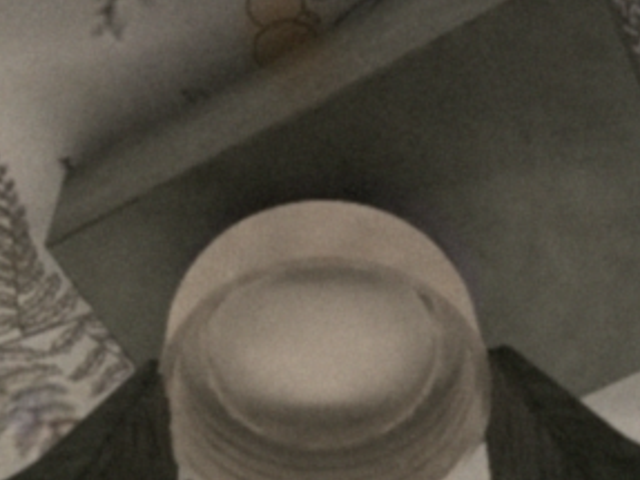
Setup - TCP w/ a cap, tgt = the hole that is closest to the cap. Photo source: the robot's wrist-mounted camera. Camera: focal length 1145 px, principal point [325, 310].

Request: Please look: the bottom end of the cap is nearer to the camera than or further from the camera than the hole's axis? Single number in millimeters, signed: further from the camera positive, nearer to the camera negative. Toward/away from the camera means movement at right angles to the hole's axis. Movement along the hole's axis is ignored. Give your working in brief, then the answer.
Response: Leading end at [321, 332], hole at [328, 315]
Gap along the axis ≈ 21.0 mm
Pushed straight in, it lands at [310, 258]
Its miss has a component of 59.4 px nearer to the camera
Scale that way ≈ 5.81 px/mm
Offset = 59.4 / 5.81 = 10.2 mm
Answer: -10.2
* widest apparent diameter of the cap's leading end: 298 px
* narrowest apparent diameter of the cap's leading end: 252 px
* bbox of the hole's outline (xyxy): [193, 192, 461, 425]
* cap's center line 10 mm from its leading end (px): [323, 374]
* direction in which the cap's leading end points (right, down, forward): [-0.02, -0.52, 0.86]
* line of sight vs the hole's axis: 31°
